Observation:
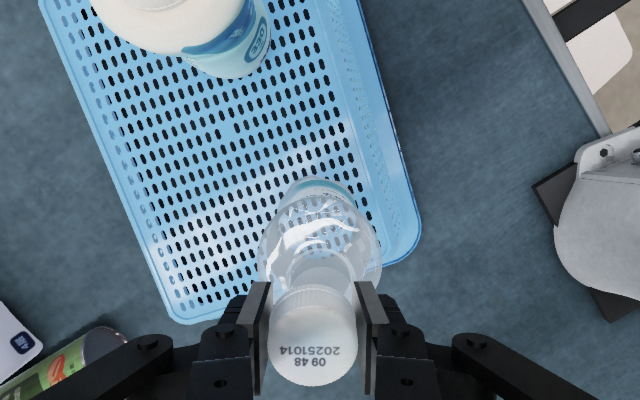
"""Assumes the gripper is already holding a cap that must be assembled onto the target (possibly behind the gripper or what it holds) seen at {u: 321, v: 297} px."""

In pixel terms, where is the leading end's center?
[312, 323]
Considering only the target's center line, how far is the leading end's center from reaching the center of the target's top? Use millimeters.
15 mm
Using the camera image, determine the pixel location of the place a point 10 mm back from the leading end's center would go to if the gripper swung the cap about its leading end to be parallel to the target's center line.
[312, 338]
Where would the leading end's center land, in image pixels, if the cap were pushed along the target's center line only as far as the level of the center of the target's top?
[312, 306]
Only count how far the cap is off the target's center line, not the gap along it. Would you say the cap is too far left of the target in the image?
Yes
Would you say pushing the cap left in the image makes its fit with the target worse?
Yes
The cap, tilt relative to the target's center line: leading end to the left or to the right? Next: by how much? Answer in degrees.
0°
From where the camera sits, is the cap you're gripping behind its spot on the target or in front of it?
Behind
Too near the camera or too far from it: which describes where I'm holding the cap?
Too far from it.
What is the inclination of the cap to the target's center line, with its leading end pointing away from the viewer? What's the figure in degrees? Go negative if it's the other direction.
-4
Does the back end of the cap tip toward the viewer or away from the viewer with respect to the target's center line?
away
